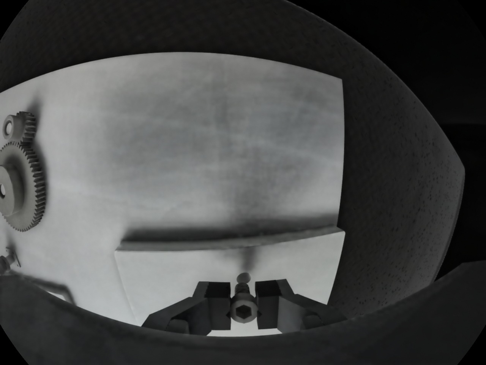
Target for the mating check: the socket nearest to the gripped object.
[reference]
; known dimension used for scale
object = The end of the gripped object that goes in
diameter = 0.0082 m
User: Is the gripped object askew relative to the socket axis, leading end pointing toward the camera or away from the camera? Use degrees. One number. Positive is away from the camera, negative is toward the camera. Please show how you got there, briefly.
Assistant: If it were straight, the gripped object would be seen about 42° from end-on
It's seen about 22° from end-on
Its tail end leans 42 - 22 = 20° toward the camera, so its leading end points away from the camera
Final answer: 20

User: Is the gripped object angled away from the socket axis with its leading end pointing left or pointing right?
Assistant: Right
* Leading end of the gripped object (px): (241, 288)
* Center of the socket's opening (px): (244, 278)
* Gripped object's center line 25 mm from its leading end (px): (243, 308)
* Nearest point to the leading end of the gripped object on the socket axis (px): (248, 287)
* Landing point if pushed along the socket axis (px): (238, 279)
